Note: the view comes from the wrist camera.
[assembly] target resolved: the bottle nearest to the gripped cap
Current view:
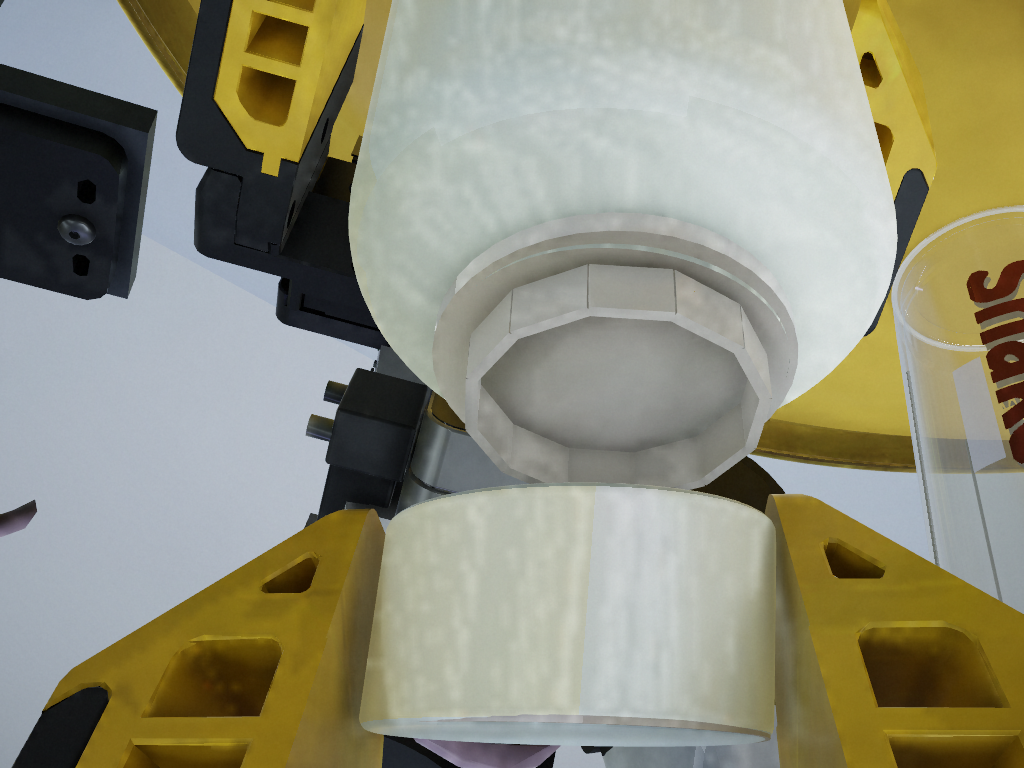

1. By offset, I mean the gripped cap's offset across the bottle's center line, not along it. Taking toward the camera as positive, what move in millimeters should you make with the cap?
5.5 mm

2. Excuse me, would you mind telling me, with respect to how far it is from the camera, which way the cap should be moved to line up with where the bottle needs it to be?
Nearer the camera

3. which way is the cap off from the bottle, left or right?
left

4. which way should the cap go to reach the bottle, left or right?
right

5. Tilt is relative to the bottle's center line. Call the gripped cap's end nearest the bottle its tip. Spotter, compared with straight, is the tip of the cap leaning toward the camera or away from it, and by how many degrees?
Toward the camera, 21°
